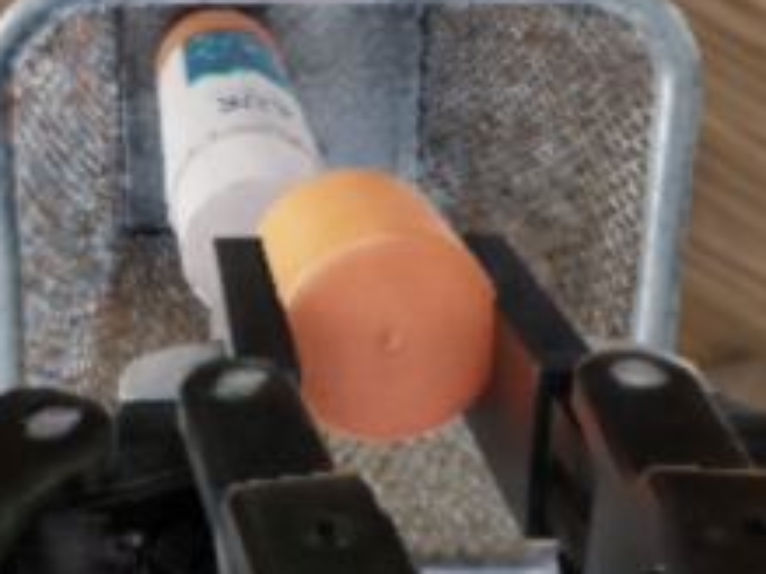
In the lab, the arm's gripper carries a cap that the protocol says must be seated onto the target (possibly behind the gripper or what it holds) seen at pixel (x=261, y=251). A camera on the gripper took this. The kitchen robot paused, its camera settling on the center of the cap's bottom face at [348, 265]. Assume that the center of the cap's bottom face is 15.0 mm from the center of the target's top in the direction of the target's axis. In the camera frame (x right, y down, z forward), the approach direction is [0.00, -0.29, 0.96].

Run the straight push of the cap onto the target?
Not yet. Tilt the cap's tail end 2 degrees left and 3 degrees away from the camera, pivoting on its leading end. Move the cap 11.2 mm left and 1.2 mm away from the camera. Then slide it straight on.
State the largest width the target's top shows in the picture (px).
161
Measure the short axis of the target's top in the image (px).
146
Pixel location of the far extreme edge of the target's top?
[284, 321]
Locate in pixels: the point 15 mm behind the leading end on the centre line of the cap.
[372, 309]
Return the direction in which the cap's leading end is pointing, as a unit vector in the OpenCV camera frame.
[-0.02, -0.22, 0.98]
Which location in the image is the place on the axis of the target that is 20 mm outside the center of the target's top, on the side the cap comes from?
[276, 313]
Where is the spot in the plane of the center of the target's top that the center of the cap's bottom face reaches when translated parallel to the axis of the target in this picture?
[331, 222]
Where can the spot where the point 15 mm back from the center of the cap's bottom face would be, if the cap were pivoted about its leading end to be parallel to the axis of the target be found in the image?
[369, 316]
